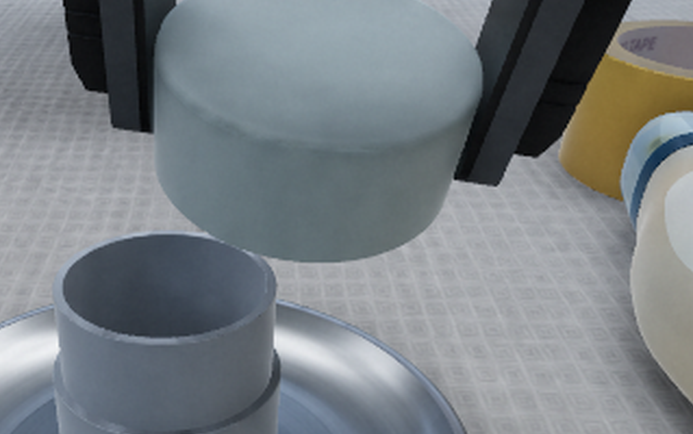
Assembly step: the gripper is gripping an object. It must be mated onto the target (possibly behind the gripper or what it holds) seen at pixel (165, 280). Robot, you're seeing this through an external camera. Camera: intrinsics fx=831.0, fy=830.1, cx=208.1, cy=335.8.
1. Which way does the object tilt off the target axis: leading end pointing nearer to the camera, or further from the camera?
further

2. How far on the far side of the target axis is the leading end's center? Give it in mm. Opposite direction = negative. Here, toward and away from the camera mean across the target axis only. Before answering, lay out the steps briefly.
Leading end at [300, 161], target at [165, 280]
Gap along the axis ≈ 28.1 mm
Pushed straight on, it lands at [290, 297]
Its miss has a component of 14.7 px nearer to the camera
Scale that way ≈ 2.58 px/mm
Offset = 14.7 / 2.58 = 5.7 mm
=> -5.7
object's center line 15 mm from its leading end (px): [312, 87]
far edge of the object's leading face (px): [296, 80]
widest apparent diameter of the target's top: 224 px
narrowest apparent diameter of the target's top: 112 px
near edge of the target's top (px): [156, 343]
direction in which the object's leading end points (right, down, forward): [-0.05, 0.65, 0.76]
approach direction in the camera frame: [-0.01, 0.83, 0.56]
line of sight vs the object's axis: 53 degrees
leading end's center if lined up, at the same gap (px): [161, 147]
